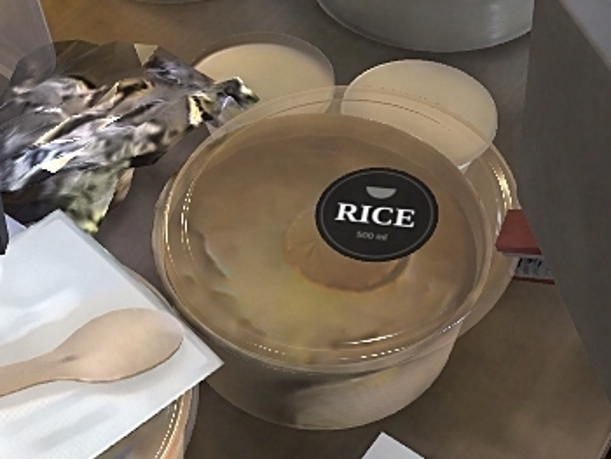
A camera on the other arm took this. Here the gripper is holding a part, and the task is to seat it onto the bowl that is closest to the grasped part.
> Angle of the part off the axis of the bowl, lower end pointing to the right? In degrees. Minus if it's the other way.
5.5
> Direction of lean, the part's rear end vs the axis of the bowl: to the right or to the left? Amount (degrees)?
5.5° left
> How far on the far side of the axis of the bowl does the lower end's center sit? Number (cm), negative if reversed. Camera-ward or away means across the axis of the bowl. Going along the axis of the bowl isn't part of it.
-0.32
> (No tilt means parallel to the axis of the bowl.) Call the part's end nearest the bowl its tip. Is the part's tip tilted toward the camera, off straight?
No.
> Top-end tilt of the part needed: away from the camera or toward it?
The top end needs tilting 2.0° away from the camera.
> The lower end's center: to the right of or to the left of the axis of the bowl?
Right
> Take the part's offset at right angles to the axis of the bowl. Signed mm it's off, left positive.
-8.0 mm
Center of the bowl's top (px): [319, 226]
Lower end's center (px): [339, 216]
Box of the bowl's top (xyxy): [150, 111, 490, 370]
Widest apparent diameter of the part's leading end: 362 px
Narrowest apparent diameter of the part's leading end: 279 px
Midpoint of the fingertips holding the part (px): [511, 244]
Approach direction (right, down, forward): [0.03, 0.71, 0.70]
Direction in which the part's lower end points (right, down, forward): [0.12, 0.69, 0.72]
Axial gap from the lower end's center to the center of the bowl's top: 1.05 cm
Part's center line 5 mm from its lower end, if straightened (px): [339, 208]
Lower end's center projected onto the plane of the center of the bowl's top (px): [338, 232]
